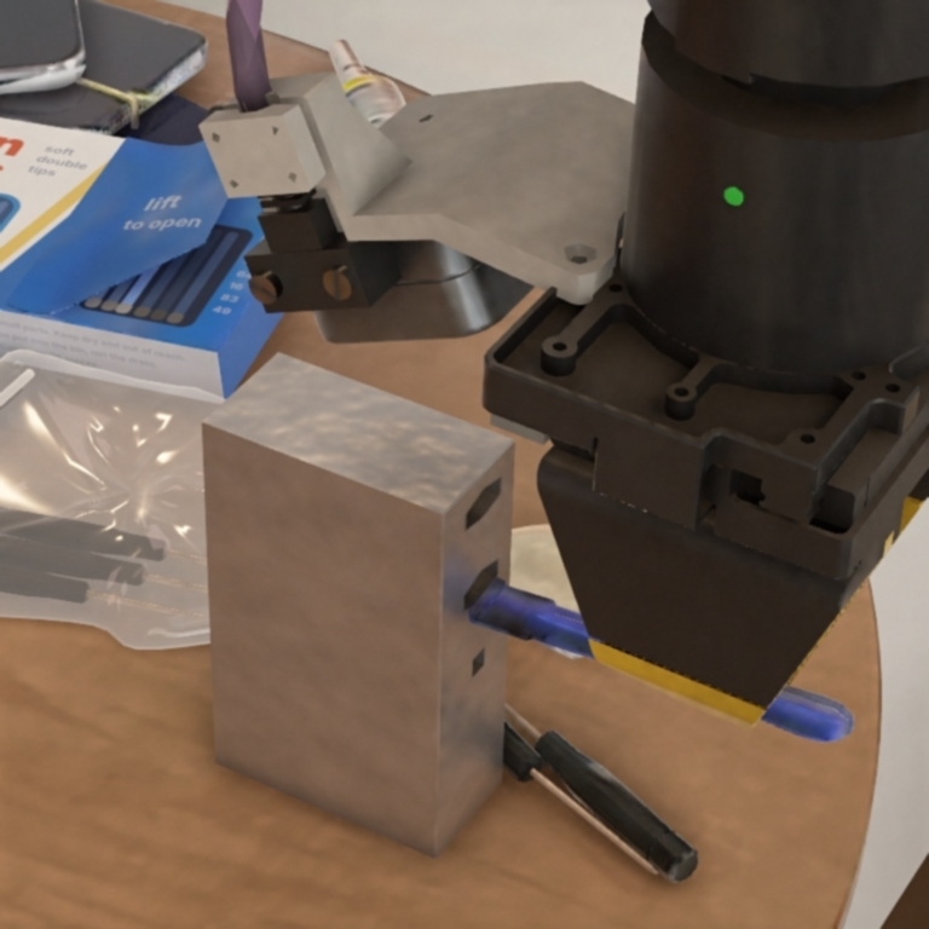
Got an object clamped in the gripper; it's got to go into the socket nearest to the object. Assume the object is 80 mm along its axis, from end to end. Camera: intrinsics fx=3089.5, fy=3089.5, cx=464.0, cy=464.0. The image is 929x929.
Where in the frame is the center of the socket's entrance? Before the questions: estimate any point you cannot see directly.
(480, 584)
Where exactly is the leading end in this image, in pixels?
(482, 599)
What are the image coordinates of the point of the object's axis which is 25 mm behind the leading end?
(592, 637)
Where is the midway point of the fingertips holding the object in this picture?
(729, 693)
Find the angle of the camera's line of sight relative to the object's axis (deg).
66
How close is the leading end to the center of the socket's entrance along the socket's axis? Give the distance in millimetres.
0.8 mm
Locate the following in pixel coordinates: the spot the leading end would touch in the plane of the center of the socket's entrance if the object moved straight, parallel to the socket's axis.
(478, 597)
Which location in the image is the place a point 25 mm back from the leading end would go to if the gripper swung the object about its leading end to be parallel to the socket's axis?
(592, 642)
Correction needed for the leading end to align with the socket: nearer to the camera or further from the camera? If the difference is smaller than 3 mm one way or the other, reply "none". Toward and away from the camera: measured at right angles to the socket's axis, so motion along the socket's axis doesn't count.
none
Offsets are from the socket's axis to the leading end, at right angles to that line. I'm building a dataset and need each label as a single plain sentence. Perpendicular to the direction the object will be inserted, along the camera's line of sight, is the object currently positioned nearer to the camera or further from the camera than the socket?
It is positioned further from the camera.
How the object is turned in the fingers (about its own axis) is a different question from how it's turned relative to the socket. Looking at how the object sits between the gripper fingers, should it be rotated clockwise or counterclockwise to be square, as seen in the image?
Clockwise
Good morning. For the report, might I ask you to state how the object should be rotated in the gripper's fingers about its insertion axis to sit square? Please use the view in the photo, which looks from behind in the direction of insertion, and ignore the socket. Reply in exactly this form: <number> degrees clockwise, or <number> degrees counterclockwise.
7 degrees clockwise
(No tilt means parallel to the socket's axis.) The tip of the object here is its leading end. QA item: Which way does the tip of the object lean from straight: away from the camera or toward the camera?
The tip leans 2° away from the camera.
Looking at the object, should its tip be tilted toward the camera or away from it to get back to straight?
toward
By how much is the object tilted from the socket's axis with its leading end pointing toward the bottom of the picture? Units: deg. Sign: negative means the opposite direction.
+2
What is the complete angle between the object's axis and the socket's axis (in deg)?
3
